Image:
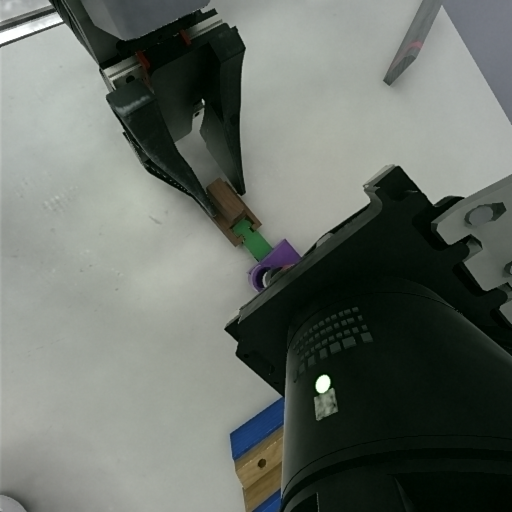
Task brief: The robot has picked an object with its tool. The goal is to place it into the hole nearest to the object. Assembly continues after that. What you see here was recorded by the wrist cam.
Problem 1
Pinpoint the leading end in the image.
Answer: (271, 280)
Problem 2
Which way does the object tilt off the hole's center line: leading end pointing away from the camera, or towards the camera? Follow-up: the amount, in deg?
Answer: Can't tell exactly from this view: somewhere between 34° towards and 12° away. A closer look or another angle would help.
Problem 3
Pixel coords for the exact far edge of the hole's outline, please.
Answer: (278, 281)
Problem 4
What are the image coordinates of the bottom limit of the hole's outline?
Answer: (265, 290)
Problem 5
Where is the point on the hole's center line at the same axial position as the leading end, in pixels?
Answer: (269, 279)
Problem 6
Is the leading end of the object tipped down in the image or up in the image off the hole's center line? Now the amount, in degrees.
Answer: Can't tell exactly from this view: somewhere between 36° up and 10° down. I'd look again from closer, or from another side.
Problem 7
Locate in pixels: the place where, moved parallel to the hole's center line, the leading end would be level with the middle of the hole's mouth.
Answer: (268, 280)
